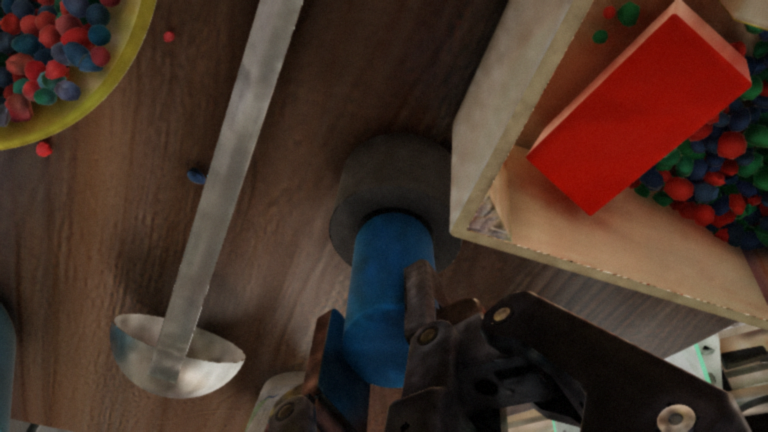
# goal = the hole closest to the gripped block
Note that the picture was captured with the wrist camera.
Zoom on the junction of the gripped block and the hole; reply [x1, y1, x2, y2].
[230, 112, 550, 432]
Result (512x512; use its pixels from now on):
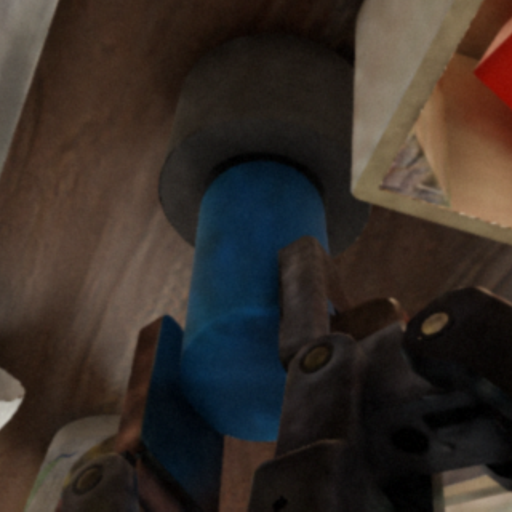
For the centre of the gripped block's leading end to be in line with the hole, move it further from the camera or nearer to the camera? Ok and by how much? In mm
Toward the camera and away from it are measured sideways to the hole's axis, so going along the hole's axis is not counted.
0.3 mm nearer
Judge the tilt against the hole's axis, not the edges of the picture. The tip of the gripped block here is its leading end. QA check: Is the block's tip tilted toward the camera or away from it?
The tip is tilted 15.0° away from the camera.
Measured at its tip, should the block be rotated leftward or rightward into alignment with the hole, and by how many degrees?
Rightward, 3.5°
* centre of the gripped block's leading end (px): (262, 215)
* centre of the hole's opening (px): (263, 201)
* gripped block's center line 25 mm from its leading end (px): (261, 274)
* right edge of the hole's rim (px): (327, 209)
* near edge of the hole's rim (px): (270, 152)
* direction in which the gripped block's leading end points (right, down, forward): [0.02, -0.45, 0.89]
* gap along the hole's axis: 4.7 mm
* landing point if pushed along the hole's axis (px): (263, 201)
